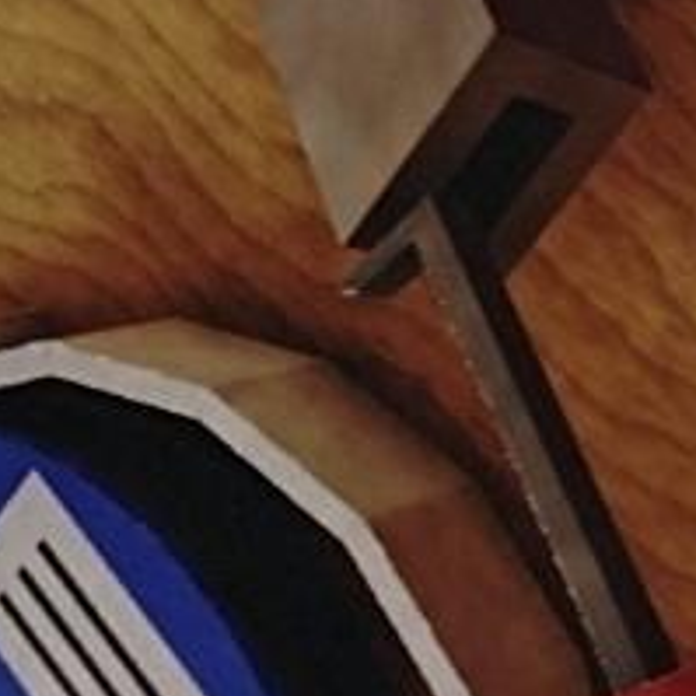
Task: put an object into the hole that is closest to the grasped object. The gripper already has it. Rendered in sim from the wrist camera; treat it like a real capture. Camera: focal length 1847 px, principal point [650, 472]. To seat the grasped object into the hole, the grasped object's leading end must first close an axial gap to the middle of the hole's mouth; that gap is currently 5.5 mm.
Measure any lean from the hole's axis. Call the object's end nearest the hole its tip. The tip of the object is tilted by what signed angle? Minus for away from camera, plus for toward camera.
+15°

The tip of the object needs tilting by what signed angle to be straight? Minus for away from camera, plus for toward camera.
-15°

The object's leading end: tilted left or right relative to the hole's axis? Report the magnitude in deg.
2 degrees left

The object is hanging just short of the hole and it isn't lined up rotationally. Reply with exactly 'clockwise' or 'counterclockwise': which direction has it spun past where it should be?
clockwise

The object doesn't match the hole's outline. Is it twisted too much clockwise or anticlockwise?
clockwise
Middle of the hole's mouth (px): [497, 170]
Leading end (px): [399, 240]
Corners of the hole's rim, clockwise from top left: [514, 94], [577, 117], [482, 241], [420, 223]
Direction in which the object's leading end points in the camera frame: [-0.41, -0.85, 0.33]
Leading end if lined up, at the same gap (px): [515, 210]
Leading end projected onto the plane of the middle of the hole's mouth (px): [383, 200]
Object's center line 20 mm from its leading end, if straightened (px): [462, 400]
